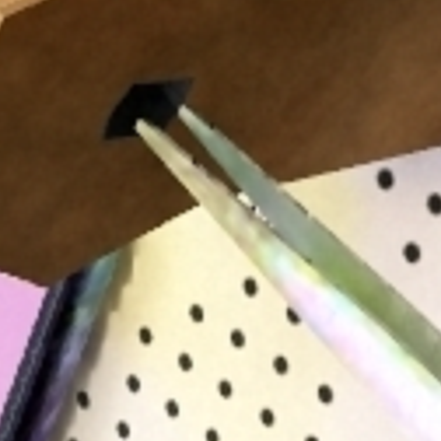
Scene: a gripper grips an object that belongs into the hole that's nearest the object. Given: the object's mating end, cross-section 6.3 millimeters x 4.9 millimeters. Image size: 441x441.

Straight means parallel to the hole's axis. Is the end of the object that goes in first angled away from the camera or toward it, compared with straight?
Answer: toward
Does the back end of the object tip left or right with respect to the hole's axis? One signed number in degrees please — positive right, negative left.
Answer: 5
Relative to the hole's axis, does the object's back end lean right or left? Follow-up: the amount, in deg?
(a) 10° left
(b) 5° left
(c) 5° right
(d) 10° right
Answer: c
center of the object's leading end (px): (160, 114)
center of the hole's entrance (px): (147, 109)
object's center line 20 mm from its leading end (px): (310, 268)
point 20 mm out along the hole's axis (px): (276, 267)
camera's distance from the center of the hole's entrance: 15.3 cm
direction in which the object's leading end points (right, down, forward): [-0.71, -0.69, 0.17]
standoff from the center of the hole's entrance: 1 mm
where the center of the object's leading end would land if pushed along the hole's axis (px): (151, 103)
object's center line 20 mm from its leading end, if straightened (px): (291, 273)
